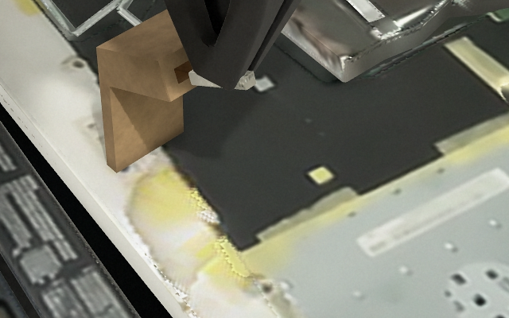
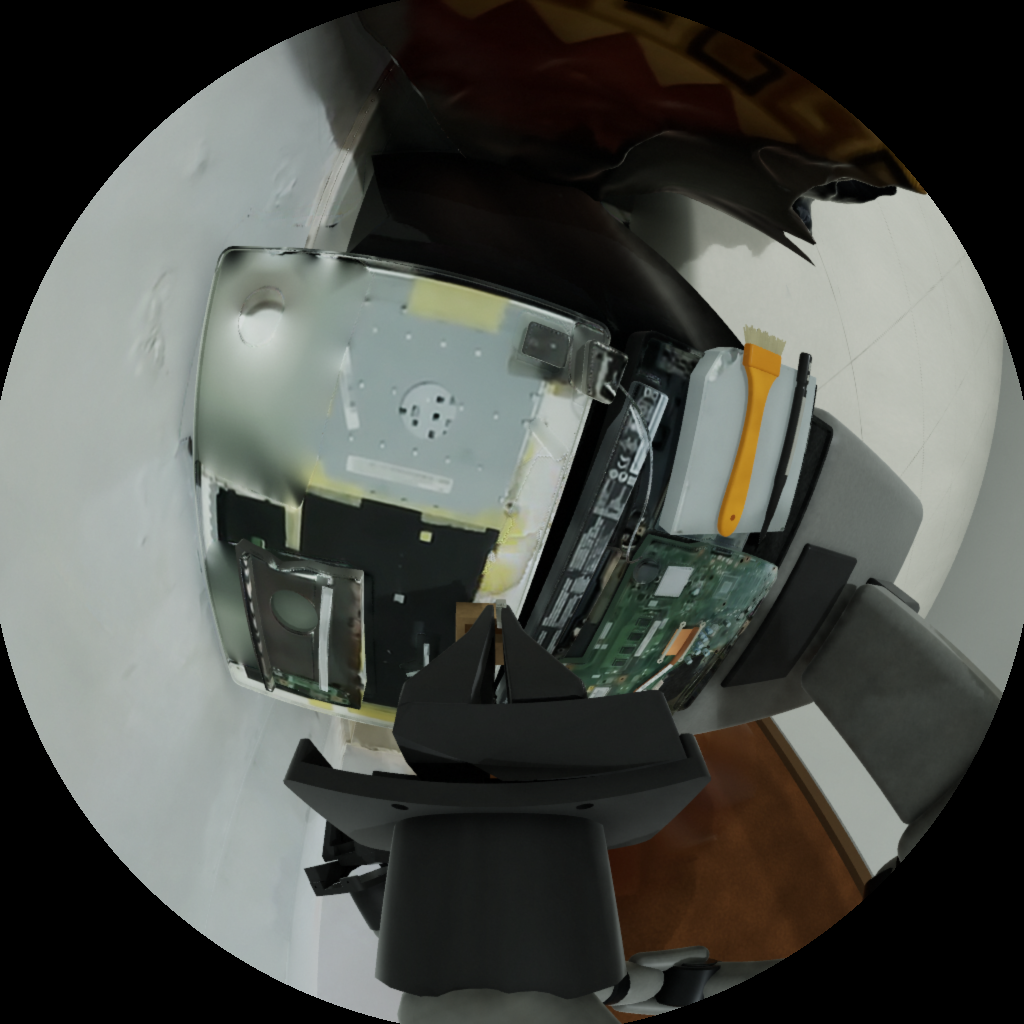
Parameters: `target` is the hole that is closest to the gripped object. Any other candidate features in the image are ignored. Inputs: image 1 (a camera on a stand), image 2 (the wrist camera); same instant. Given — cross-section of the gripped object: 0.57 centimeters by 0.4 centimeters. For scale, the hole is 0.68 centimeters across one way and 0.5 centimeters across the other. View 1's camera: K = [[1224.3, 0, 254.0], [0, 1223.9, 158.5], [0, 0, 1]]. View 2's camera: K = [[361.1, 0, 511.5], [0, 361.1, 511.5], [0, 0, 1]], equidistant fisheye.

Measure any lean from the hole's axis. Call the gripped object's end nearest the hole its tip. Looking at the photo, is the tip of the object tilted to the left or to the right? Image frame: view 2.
To the right.
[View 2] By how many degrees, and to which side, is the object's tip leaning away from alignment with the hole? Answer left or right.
9 degrees, right
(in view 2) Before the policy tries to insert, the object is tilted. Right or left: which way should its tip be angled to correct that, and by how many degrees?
Left, 9 degrees
